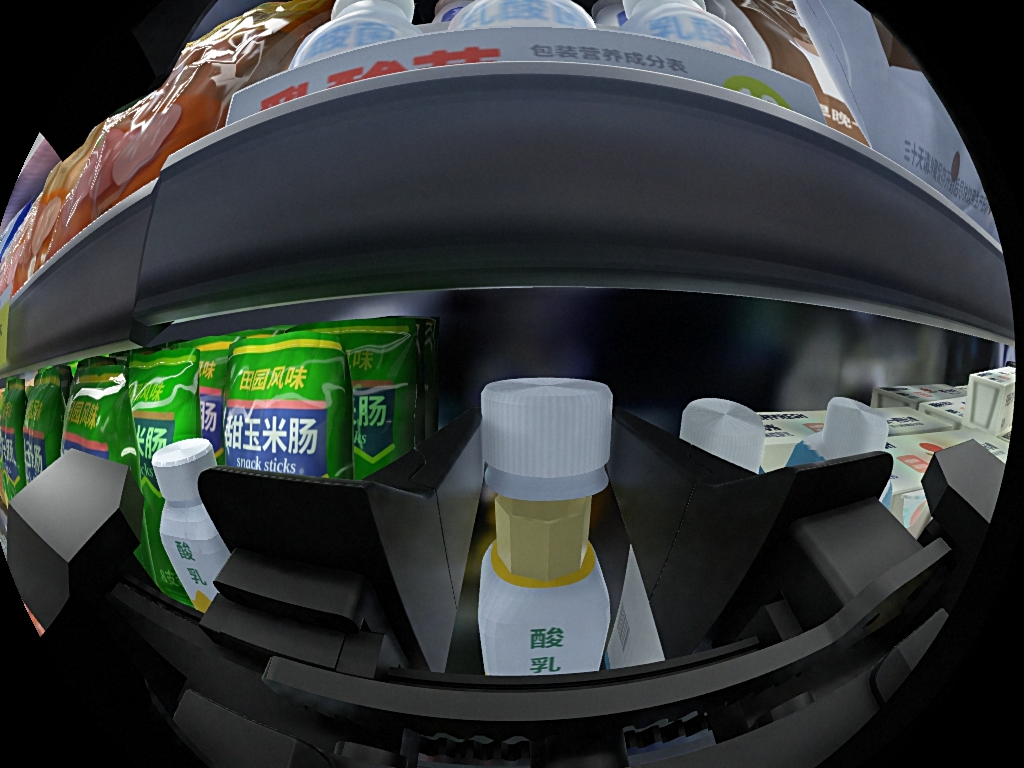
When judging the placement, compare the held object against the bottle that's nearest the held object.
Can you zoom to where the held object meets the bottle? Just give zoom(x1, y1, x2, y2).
zoom(460, 350, 730, 620)
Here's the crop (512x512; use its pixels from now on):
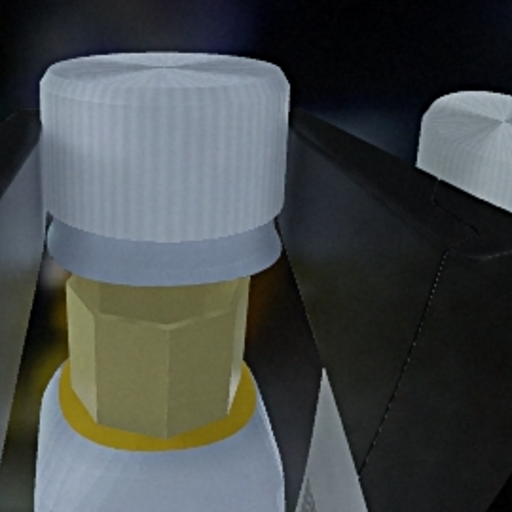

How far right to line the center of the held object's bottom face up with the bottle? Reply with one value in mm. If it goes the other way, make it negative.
-0.5

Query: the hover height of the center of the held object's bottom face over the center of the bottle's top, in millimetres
11.1 mm

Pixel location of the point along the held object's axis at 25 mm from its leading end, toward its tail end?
(164, 76)

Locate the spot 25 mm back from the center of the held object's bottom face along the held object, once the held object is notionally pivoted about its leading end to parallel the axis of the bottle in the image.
(163, 79)

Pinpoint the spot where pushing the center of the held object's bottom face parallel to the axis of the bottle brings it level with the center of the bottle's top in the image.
(161, 295)

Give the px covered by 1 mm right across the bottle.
5.9

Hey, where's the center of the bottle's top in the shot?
(158, 279)

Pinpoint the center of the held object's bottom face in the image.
(162, 235)

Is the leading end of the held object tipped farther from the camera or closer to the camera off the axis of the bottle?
Closer

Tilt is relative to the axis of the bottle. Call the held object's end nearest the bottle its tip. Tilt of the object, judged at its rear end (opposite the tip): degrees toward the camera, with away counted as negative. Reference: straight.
-4°

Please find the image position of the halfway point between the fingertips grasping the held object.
(148, 140)

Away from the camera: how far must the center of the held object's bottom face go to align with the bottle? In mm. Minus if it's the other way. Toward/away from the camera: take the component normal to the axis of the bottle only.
+5.3

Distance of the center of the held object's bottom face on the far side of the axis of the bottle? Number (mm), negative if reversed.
-5.3
